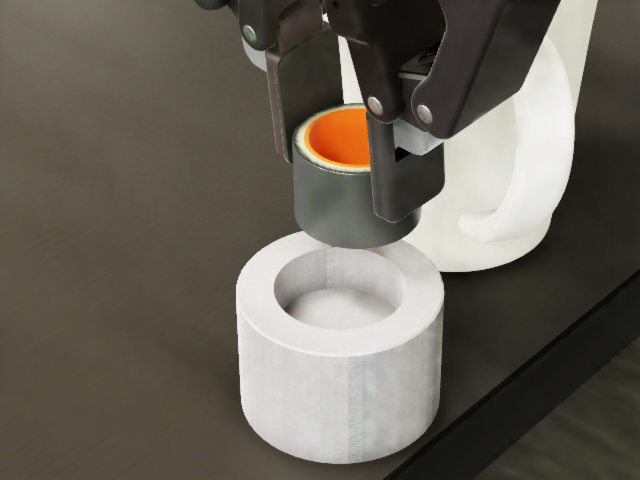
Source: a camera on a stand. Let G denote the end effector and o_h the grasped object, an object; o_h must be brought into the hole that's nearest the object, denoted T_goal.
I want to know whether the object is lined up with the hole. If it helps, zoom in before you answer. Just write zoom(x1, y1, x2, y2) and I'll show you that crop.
zoom(230, 80, 540, 390)
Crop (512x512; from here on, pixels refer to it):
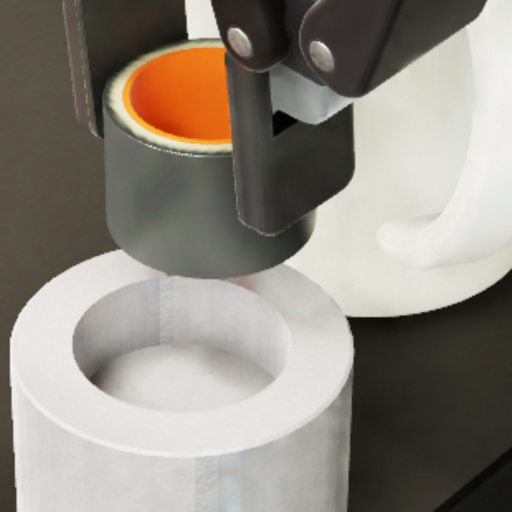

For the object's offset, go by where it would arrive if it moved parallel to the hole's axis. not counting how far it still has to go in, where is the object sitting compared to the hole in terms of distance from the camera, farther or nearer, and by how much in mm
farther, 19 mm

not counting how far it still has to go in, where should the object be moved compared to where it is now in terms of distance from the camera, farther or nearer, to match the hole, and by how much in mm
nearer, 19 mm

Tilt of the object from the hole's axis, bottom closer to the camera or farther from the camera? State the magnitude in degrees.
0 degrees

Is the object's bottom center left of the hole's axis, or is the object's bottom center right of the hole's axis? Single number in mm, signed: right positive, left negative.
5

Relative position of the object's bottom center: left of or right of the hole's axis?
right
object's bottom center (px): (211, 217)
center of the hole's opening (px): (181, 342)
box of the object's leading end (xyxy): [106, 157, 316, 280]
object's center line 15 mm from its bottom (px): (211, 145)
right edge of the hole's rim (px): (291, 342)
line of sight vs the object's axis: 54 degrees
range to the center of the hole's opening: 48.1 cm
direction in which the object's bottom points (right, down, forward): [0.02, 0.80, 0.60]
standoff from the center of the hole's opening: 12 mm
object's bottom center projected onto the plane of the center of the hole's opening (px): (211, 274)
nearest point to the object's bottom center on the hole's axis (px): (181, 283)
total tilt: 0 degrees
